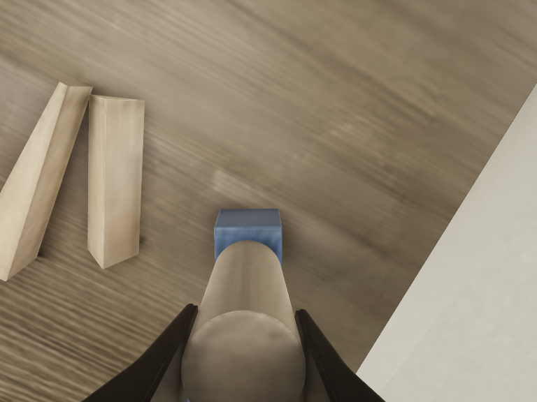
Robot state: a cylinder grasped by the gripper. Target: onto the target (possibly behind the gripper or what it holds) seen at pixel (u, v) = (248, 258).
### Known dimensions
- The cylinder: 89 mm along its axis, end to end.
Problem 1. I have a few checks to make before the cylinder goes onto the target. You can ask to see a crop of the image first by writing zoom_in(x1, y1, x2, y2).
zoom_in(80, 82, 400, 402)
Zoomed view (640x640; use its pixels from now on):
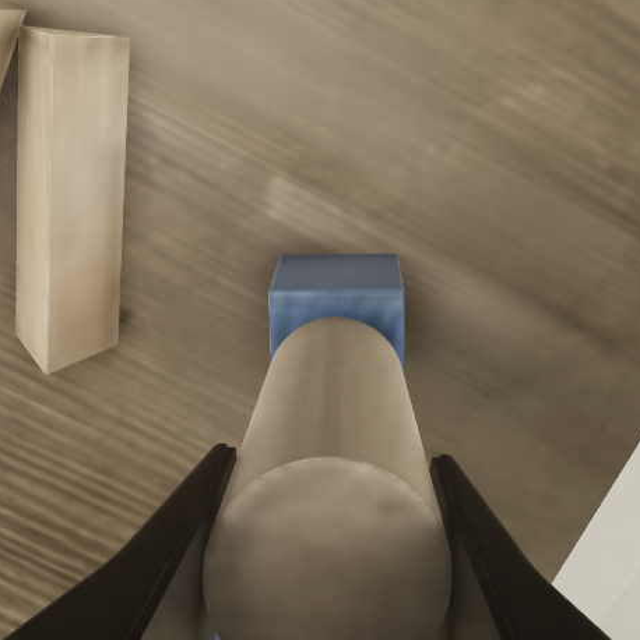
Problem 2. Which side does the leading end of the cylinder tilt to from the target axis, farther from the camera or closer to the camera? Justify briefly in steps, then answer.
If it were straight, the cylinder would be seen about 24° from end-on
It's seen about 15° from end-on
Its rear end leans 24 - 15 = 9° closer to the camera, so its leading end points farther from the camera
So: farther
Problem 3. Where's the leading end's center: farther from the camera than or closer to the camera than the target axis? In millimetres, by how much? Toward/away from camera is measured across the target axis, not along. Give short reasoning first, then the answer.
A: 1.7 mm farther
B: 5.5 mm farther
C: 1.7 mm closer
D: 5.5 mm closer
Leading end at (335, 383), target at (337, 352)
Gap along the axis ≈ 4.1 mm
Pushed straight on, it lands at (336, 375)
Its miss has a component of 23.3 px farther from the camera
Scale that way ≈ 4.27 px/mm
Offset = 23.3 / 4.27 = 5.5 mm
So: B
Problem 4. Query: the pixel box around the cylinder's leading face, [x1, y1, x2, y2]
[267, 316, 403, 449]
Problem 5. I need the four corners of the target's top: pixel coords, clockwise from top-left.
(267, 290), (404, 288), (404, 412), (271, 414)
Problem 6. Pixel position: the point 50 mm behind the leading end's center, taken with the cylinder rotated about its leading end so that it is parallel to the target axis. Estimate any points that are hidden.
(328, 509)
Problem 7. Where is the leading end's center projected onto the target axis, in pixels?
(336, 359)
